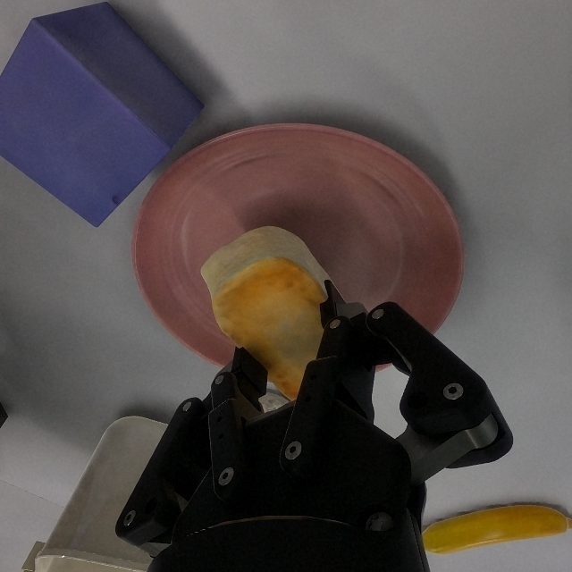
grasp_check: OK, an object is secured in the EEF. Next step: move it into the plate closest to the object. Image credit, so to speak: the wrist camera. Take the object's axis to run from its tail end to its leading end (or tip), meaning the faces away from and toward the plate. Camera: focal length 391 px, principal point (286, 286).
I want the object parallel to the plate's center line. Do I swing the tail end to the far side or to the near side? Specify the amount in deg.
far side, 6.0°
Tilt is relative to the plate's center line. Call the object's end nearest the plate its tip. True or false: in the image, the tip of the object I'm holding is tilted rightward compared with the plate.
False
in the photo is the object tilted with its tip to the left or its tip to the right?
left
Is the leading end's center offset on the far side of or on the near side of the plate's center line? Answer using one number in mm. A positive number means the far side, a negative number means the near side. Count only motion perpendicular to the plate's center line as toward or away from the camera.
-1.0
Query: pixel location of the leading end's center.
(291, 306)
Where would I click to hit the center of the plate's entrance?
(293, 289)
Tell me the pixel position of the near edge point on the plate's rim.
(308, 130)
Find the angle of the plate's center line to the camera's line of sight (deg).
41.2°
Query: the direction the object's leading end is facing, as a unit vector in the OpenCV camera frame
[-0.07, -0.57, 0.82]
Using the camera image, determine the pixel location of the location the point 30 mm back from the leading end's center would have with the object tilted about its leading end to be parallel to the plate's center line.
(287, 345)
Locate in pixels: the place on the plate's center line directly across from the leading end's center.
(291, 307)
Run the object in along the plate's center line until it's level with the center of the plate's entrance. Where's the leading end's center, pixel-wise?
(292, 288)
